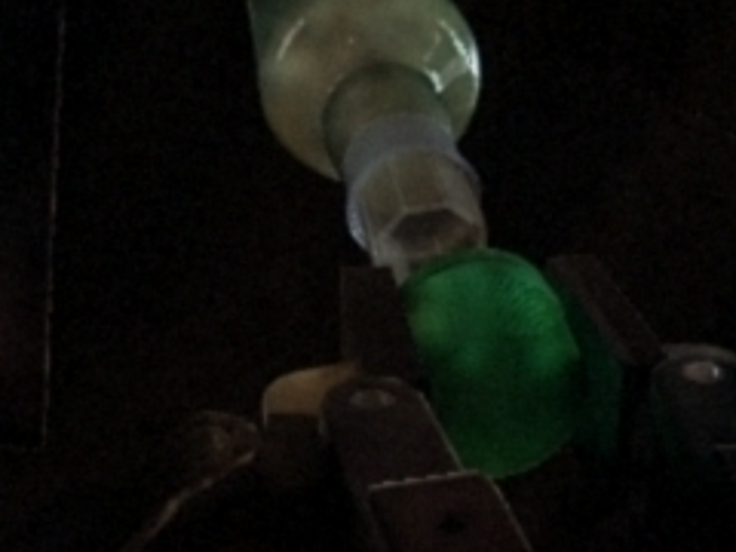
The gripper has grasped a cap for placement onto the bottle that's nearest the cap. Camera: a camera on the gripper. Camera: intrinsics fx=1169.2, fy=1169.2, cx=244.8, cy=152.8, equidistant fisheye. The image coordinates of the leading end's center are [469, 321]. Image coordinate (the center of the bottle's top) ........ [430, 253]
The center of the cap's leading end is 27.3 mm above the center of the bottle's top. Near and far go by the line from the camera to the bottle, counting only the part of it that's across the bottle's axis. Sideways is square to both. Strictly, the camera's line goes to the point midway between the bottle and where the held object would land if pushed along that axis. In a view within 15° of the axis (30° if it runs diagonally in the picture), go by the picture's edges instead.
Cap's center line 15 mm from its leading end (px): [489, 383]
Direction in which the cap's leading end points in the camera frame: [-0.02, -0.44, 0.90]
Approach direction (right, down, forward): [-0.06, -0.48, 0.87]
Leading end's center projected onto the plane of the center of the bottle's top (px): [433, 221]
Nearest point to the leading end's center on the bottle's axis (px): [465, 355]
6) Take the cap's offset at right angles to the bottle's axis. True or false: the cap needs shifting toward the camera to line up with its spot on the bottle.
False
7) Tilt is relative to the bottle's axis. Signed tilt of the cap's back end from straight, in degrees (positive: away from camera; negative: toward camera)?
-3°
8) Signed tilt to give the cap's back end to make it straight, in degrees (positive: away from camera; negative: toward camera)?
+3°
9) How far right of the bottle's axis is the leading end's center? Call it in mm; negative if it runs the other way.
2
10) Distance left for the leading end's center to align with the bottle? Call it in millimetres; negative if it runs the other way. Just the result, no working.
2
